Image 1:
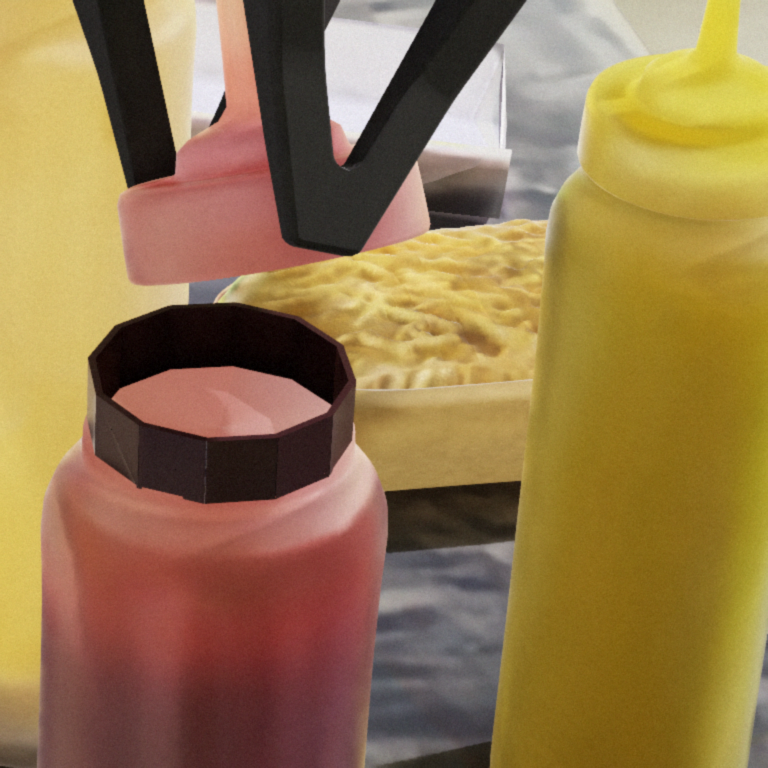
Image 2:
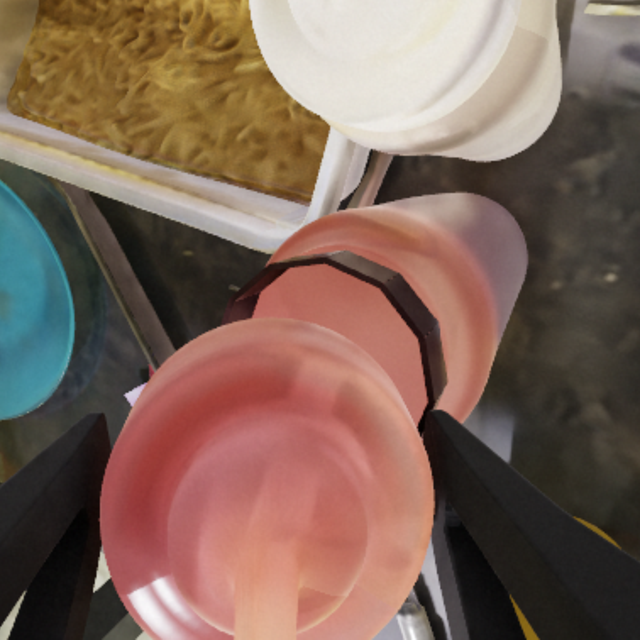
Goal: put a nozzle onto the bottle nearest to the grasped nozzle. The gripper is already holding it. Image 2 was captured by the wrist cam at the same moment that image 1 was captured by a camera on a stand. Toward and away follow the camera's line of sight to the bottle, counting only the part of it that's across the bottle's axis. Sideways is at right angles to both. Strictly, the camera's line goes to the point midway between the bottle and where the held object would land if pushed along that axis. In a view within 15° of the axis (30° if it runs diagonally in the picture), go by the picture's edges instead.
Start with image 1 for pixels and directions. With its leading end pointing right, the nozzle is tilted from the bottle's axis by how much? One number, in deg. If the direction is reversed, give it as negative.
+13

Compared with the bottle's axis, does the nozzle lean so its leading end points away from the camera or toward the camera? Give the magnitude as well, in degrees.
toward, 23°

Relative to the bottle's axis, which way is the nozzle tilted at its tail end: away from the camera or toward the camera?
away

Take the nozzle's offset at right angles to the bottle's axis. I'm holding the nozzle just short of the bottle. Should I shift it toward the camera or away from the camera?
I should shift it toward the camera.

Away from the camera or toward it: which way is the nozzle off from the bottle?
away

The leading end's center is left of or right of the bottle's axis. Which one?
right
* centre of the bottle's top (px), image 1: [220, 368]
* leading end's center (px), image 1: [280, 257]
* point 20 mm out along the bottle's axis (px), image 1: [225, 275]
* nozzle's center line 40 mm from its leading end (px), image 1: [243, 43]
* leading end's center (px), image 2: [267, 468]
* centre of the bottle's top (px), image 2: [314, 373]
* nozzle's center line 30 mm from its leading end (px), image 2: [265, 579]
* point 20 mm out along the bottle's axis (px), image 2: [272, 406]
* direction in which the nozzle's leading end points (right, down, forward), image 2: [0.00, -0.10, 0.99]
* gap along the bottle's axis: 21 mm
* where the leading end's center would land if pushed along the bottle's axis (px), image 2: [312, 424]
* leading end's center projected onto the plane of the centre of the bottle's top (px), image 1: [274, 356]

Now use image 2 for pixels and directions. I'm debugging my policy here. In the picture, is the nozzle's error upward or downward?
Downward
